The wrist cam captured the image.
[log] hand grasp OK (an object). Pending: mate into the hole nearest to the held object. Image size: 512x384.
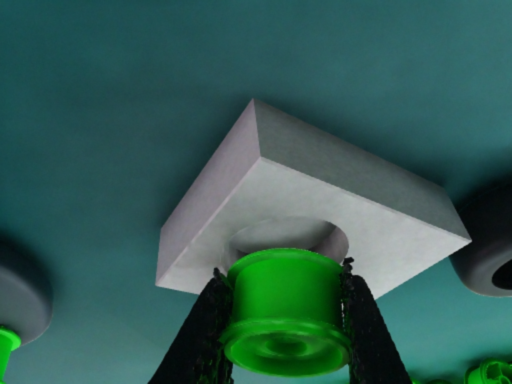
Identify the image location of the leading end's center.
(287, 278)
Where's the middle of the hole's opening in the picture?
(284, 255)
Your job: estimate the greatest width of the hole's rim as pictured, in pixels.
129 px
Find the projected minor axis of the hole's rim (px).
70 px
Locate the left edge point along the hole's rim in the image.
(221, 264)
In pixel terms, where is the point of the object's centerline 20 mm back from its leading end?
(285, 349)
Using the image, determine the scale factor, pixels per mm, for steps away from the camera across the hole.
1.8
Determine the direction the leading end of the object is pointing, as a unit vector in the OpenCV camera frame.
[0.07, -0.73, 0.68]
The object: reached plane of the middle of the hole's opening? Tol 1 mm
no
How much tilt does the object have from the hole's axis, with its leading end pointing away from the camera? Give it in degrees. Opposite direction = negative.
2
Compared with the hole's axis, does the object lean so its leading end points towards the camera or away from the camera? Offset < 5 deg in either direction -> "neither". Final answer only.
neither
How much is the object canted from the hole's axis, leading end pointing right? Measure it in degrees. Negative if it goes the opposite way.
8
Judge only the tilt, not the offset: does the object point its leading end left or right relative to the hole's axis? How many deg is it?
right, 8 deg
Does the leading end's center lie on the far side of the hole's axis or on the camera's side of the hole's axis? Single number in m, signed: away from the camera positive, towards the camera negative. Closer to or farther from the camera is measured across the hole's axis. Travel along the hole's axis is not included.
-0.0003
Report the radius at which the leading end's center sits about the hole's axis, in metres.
0.0003 m
